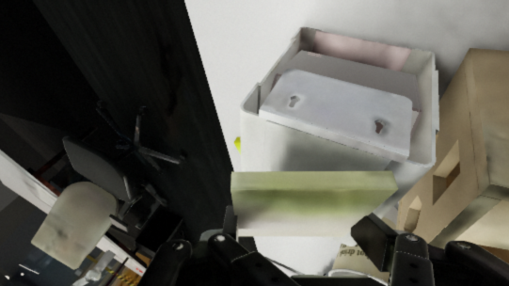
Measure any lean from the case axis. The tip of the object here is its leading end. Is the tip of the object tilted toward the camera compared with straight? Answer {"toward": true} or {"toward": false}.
{"toward": true}

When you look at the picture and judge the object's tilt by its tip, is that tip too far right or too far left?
The tip is too far left.

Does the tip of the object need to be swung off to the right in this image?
Yes.

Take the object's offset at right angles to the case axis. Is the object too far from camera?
No
